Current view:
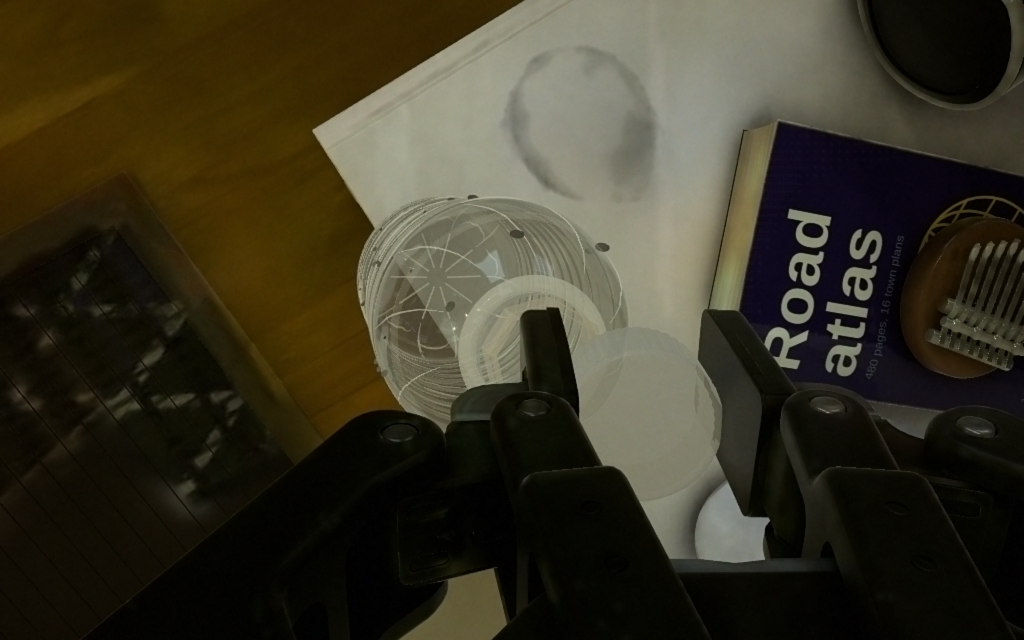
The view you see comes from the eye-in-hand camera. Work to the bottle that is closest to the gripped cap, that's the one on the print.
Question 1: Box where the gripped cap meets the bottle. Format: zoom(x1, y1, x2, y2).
zoom(450, 220, 840, 610)
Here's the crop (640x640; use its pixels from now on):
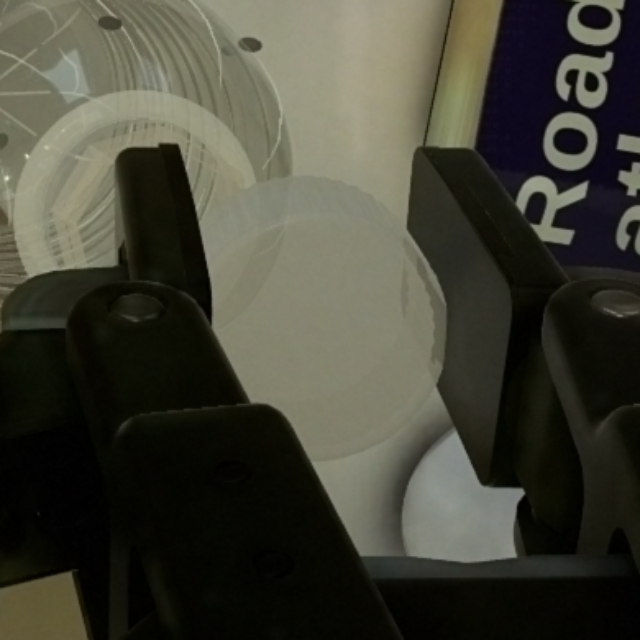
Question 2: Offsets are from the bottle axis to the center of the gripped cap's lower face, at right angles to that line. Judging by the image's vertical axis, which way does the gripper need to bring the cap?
Up
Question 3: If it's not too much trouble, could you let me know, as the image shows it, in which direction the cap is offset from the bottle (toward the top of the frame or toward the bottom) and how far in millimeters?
Toward the bottom of the frame, 5.8 mm
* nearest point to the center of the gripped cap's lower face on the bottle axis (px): (186,252)
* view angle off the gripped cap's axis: 22°
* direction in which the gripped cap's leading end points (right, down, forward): [-0.02, -0.26, 0.96]
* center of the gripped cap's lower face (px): (296,297)
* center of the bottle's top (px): (162,233)
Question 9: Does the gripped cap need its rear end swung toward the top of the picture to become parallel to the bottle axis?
yes
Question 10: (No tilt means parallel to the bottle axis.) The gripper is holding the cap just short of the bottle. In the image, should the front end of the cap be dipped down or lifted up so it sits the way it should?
down
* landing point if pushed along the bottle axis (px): (265,276)
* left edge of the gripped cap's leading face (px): (168,295)
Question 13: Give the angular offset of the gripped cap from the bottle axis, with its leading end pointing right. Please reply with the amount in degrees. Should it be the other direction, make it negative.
10
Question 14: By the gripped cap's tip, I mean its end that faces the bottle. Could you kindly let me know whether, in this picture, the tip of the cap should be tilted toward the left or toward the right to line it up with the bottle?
The tip should be tilted toward the left.
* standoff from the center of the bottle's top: 11.4 mm
